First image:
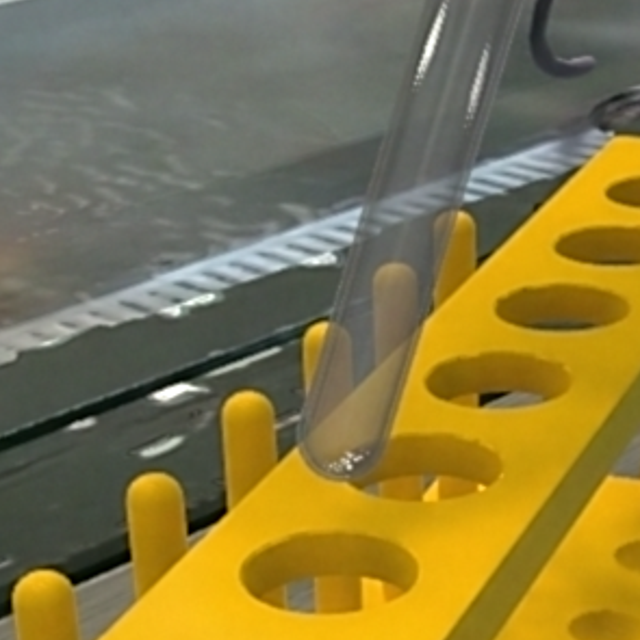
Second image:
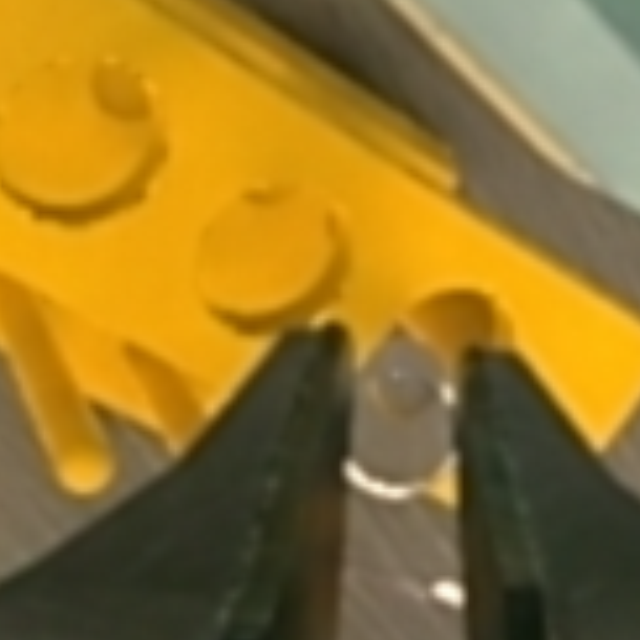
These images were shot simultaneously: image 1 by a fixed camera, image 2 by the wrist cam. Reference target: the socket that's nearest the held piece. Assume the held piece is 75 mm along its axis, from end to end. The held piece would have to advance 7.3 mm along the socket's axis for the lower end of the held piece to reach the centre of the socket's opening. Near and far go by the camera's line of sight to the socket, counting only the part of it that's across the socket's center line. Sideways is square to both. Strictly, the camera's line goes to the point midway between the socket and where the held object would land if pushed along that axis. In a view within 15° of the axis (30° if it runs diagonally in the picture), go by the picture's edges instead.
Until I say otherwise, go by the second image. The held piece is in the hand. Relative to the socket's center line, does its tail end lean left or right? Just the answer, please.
left
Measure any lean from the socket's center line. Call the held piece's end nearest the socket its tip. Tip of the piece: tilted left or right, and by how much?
Right by 2°
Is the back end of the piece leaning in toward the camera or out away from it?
toward
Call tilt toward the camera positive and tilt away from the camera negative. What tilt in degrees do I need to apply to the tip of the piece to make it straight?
+35°
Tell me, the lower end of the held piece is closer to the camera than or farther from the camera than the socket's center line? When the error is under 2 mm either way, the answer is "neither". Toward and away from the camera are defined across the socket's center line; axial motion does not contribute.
closer
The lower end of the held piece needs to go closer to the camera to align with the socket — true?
no
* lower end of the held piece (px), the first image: (328, 480)
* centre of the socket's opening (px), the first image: (330, 569)
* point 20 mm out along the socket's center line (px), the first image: (323, 420)
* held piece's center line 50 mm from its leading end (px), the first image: (443, 100)
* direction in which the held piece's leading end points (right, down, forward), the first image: [-0.29, 0.96, -0.01]
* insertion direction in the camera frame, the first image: [0.05, 0.88, 0.47]
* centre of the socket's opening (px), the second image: (448, 358)
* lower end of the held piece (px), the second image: (404, 378)
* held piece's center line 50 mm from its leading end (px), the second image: (401, 407)
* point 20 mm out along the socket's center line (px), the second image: (512, 425)
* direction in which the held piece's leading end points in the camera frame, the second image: [-0.02, 0.20, 0.98]
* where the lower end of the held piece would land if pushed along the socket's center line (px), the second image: (383, 354)
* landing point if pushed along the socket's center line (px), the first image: (331, 532)
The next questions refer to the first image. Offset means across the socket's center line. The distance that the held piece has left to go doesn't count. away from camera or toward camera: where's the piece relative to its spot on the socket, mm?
away from camera, 10.3 mm
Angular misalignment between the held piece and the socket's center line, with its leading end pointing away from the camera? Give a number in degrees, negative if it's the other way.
-29
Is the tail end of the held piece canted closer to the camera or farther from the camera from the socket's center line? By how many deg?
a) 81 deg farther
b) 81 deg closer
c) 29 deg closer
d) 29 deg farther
d
